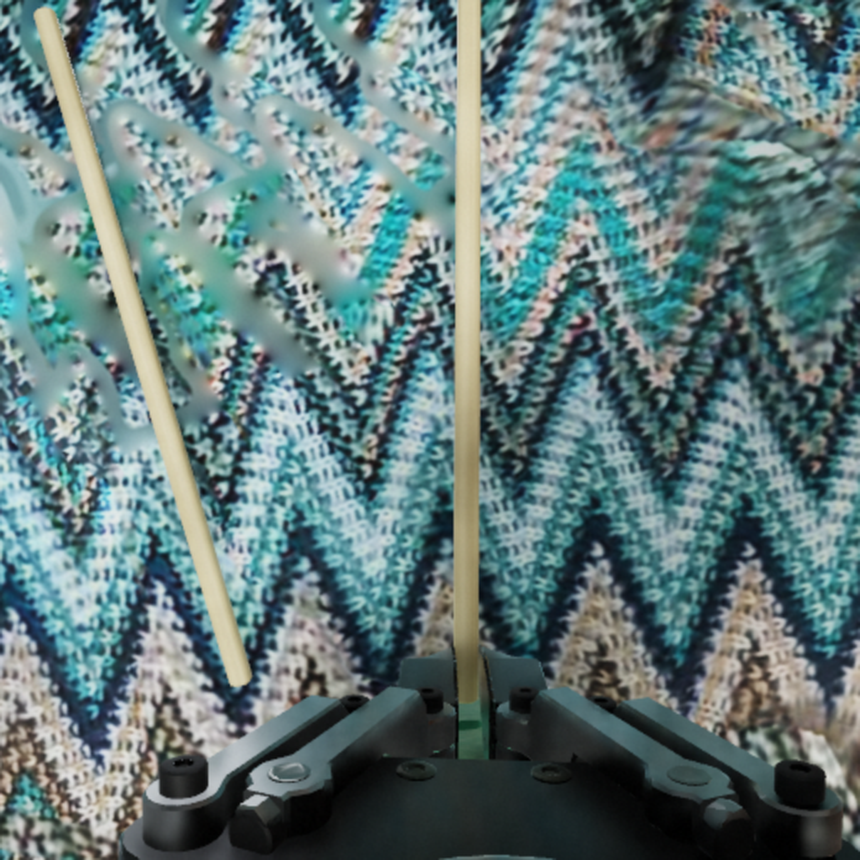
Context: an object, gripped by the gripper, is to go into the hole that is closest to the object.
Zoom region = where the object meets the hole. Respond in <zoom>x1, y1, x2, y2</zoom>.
<zoom>380, 560, 560, 740</zoom>
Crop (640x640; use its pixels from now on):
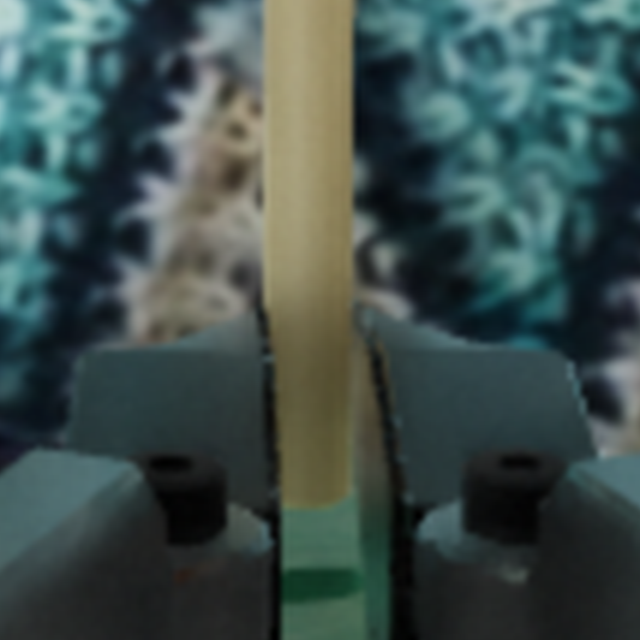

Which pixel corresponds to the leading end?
[306, 503]

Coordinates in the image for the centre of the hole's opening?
[312, 584]

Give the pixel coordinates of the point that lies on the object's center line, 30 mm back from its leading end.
[308, 74]

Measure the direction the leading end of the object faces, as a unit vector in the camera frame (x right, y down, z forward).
[-0.01, 1.00, -0.06]

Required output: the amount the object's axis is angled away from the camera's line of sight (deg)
77 degrees

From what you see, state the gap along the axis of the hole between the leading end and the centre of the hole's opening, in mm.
4.7 mm

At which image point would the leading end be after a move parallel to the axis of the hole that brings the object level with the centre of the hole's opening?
[311, 569]

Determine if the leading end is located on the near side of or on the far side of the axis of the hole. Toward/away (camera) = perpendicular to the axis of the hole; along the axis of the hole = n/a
far side

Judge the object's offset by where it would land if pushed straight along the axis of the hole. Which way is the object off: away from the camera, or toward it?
away

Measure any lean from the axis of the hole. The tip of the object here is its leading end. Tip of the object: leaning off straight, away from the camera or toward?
Toward

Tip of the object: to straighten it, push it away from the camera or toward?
Away
